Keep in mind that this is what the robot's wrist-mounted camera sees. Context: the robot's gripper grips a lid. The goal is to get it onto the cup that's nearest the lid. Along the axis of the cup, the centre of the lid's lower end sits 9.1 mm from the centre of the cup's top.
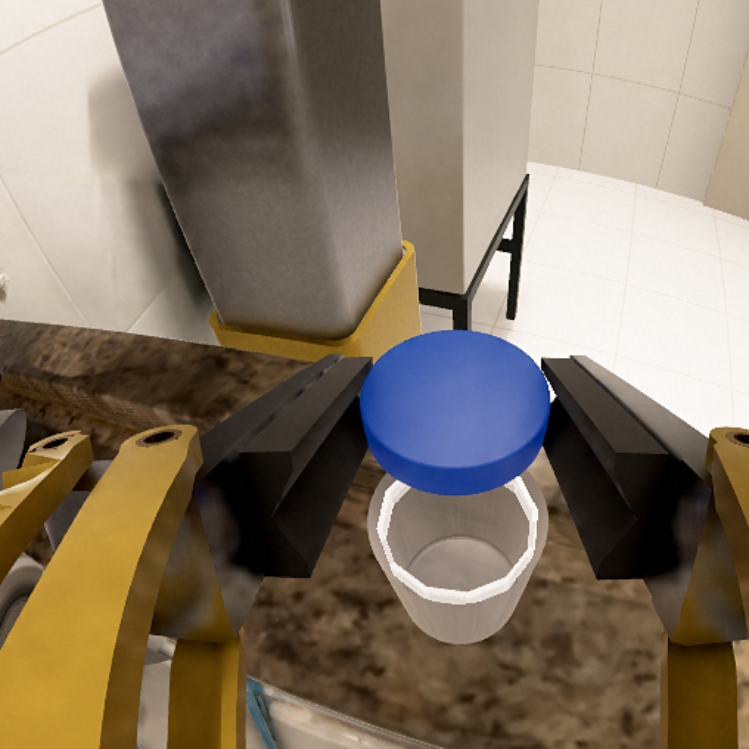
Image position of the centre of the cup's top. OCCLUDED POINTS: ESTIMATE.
(457, 519)

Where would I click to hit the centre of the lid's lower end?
(455, 418)

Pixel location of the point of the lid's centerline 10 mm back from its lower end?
(455, 391)

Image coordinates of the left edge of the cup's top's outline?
(377, 521)

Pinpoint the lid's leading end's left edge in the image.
(365, 421)

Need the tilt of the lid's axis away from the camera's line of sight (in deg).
40°

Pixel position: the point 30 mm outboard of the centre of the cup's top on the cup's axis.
(455, 450)

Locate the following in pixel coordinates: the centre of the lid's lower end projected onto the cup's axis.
(457, 501)

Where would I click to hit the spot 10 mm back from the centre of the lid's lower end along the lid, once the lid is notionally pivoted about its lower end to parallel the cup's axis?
(454, 392)

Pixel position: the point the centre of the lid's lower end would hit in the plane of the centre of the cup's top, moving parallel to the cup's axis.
(455, 438)

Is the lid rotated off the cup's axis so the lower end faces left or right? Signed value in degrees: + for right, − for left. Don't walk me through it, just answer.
-1

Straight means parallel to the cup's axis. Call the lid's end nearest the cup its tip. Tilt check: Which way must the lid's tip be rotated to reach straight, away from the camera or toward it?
The tip must be rotated 3° away from the camera.

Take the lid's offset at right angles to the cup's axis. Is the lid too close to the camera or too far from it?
Too far

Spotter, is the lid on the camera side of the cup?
No
